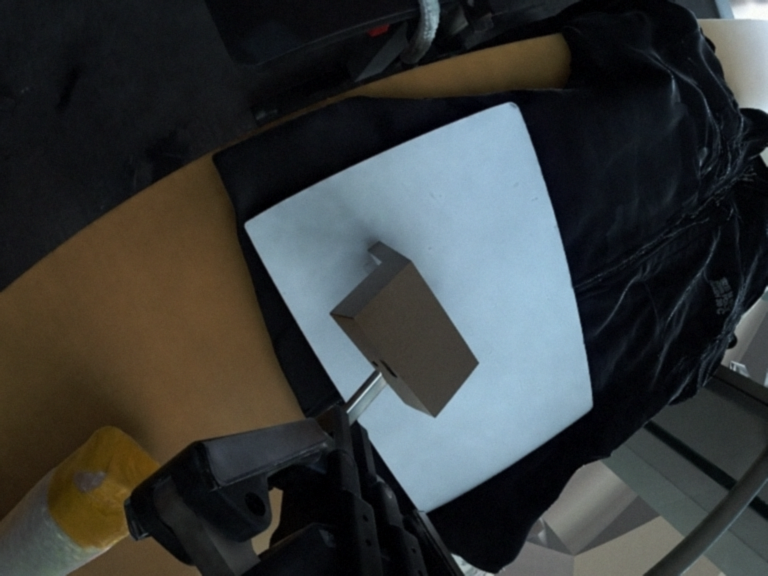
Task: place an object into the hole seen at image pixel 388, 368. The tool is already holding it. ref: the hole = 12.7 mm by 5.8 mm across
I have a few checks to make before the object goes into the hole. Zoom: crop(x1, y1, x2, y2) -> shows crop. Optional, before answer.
crop(320, 320, 430, 430)
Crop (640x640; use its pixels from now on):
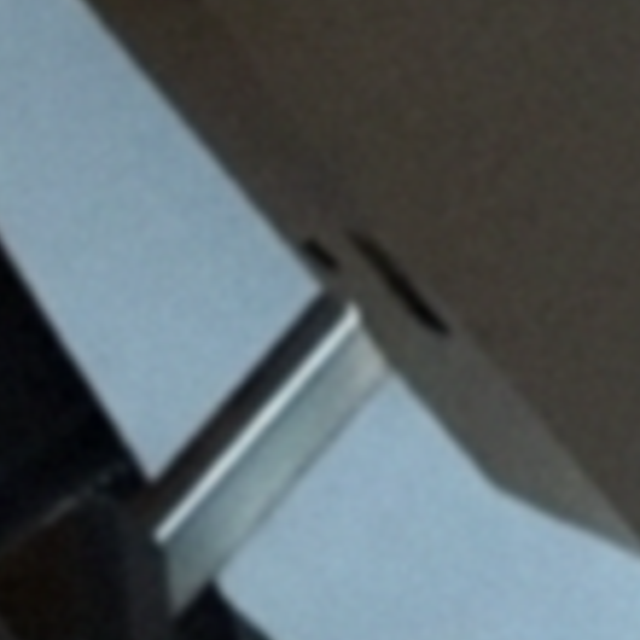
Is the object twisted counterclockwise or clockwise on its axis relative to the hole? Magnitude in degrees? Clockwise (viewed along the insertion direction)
Clockwise, 21°
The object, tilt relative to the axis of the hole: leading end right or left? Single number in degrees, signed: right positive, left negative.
-2
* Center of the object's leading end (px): (362, 325)
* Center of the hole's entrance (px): (397, 283)
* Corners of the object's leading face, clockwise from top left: (322, 280), (356, 300), (400, 368), (367, 349)
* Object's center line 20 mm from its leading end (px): (202, 508)
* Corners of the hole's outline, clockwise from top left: (338, 226), (374, 239), (456, 339), (420, 325)
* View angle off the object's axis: 77°
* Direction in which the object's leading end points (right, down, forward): [0.63, -0.67, 0.39]
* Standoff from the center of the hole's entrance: 5.8 mm
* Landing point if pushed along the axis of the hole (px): (408, 274)
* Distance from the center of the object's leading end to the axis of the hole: 4.8 mm
